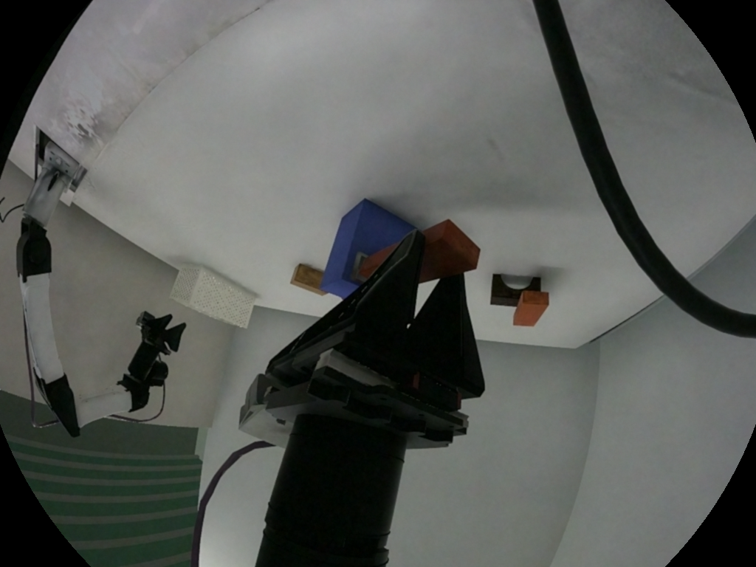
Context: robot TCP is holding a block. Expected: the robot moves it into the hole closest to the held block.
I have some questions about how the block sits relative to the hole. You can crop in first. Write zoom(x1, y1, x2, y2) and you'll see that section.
zoom(310, 180, 510, 380)
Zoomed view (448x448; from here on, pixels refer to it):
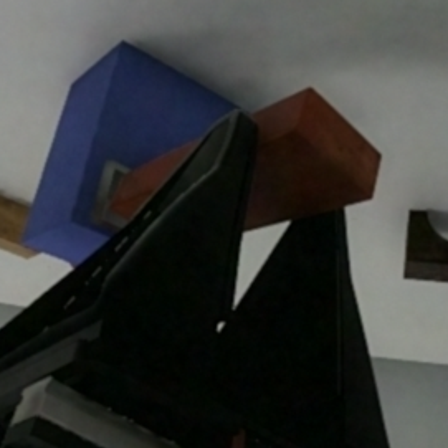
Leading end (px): [147, 213]
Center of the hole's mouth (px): [148, 211]
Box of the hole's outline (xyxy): [101, 168, 191, 253]
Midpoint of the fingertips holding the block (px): [252, 179]
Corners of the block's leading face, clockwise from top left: [123, 173], [186, 217], [172, 252], [106, 208]
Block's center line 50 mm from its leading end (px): [241, 179]
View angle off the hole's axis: 34°
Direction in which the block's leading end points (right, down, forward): [-0.54, 0.17, 0.83]
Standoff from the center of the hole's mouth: 4.9 mm
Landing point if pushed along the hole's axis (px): [140, 216]
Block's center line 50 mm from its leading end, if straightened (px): [241, 178]

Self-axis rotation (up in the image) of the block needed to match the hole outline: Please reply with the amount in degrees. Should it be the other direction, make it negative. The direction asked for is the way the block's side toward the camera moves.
-10

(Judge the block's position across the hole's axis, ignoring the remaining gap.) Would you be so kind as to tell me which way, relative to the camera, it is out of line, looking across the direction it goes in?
Toward the camera

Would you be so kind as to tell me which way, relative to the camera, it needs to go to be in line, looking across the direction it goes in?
Away from the camera

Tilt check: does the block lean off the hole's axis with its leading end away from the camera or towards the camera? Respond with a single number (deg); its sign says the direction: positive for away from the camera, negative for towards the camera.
0
